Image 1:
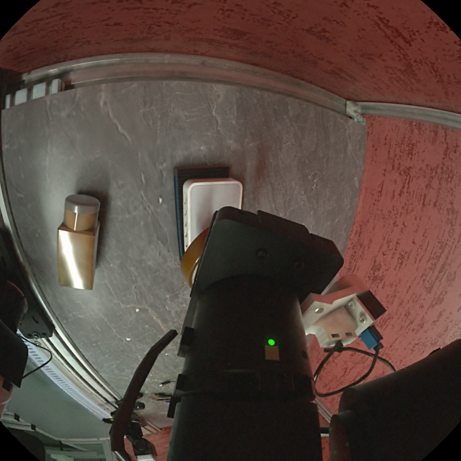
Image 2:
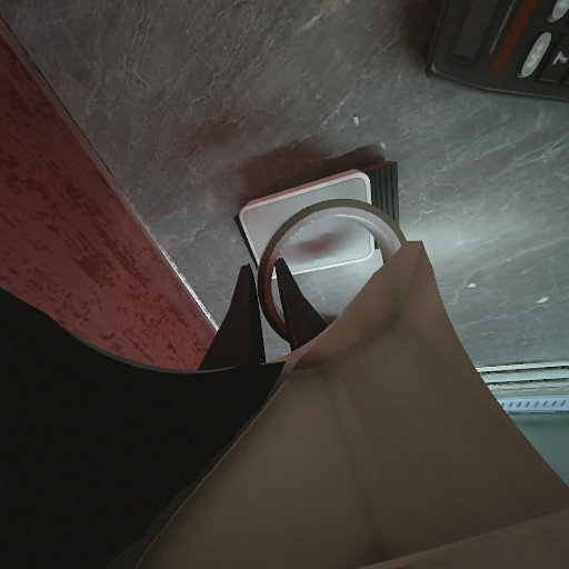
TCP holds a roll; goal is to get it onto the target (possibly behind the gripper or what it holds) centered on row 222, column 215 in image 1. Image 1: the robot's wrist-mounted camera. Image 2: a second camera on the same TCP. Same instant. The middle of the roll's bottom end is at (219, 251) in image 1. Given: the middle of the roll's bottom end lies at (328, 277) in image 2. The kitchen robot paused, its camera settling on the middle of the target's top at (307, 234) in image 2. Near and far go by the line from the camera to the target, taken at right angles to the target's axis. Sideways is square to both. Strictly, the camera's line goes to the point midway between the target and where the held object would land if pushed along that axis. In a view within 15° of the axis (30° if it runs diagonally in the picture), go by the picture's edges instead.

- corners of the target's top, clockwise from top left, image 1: (187, 182), (243, 180), (237, 254), (189, 263)
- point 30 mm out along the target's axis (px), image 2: (305, 249)
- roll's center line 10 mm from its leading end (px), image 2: (333, 281)
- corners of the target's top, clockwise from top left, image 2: (234, 209), (370, 167), (375, 259), (263, 281)
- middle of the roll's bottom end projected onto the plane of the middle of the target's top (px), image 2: (324, 248)
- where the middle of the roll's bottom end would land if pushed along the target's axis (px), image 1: (203, 233)
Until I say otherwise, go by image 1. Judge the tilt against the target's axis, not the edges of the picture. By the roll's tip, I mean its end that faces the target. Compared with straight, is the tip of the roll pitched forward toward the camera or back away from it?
The tip is pitched forward toward the camera.
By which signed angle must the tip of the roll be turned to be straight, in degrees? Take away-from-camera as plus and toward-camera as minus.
+22.1°
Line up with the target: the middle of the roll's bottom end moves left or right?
right
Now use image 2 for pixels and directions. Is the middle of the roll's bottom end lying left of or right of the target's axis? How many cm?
1.4 cm right
